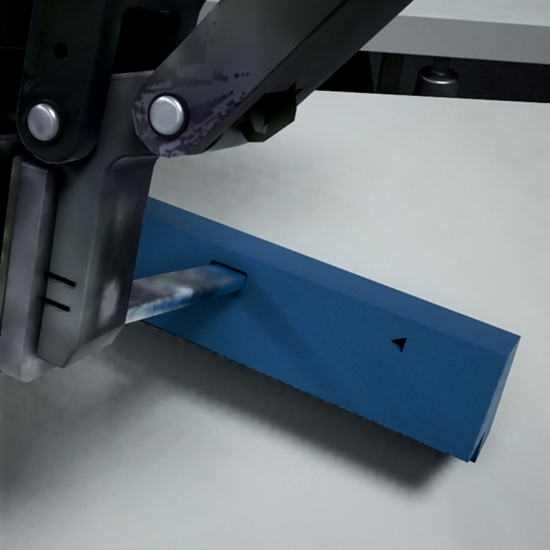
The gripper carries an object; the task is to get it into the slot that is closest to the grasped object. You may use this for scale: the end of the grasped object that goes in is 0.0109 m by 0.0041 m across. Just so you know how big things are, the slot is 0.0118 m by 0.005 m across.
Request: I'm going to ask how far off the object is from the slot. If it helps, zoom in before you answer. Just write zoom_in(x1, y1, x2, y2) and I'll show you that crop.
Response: zoom_in(180, 220, 310, 350)
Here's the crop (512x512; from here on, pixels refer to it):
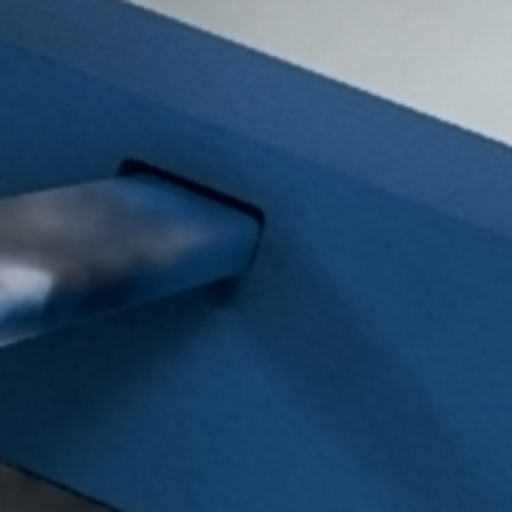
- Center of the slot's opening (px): [185, 215]
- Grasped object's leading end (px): [197, 220]
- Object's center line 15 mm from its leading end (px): [95, 248]
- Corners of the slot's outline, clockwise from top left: [122, 153], [268, 211], [248, 278], [103, 219]
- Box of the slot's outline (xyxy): [103, 153, 268, 278]
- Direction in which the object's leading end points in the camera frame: [0.39, -0.12, 0.91]
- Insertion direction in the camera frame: [0.38, -0.10, 0.92]
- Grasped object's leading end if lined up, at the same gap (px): [174, 218]
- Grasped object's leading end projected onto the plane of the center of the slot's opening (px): [207, 218]

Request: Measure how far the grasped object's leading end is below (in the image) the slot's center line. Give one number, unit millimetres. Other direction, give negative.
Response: 1

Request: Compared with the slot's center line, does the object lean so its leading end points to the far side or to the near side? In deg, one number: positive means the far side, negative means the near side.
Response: -0.5

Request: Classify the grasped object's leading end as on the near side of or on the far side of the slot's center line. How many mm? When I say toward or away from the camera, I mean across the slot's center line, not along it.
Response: Near side, 2 mm
